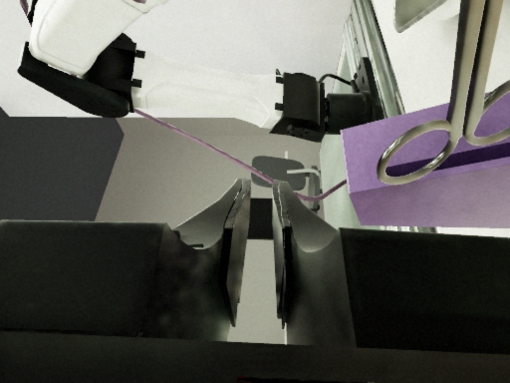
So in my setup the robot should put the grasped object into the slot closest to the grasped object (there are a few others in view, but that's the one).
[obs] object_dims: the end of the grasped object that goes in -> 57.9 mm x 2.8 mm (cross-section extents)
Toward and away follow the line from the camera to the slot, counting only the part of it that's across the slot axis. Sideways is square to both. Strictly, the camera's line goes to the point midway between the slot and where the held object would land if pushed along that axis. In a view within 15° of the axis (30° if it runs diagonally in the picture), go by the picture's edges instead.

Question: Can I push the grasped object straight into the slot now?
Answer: Not yet. Swing the grasped object's tail end 3 degrees further from the camera, pivoting on its leading end. Turn it 18 degrees clockwise, as seen from its tail end. Move the grasped object 5 mm further from the camera. Then push it straight in.
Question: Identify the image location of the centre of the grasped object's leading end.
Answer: [457, 157]
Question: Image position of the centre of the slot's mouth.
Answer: [459, 159]
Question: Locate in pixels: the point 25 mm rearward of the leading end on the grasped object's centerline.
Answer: [464, 114]
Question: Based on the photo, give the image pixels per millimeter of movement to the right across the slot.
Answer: 3.0
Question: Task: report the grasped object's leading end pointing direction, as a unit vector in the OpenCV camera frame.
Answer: [0.42, 0.44, 0.79]
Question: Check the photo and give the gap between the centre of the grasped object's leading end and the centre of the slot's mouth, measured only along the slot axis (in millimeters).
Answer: 9
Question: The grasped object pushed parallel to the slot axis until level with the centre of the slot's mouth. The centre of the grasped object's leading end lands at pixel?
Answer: [456, 170]
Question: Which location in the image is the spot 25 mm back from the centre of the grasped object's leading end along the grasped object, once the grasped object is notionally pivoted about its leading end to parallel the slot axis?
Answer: [463, 111]
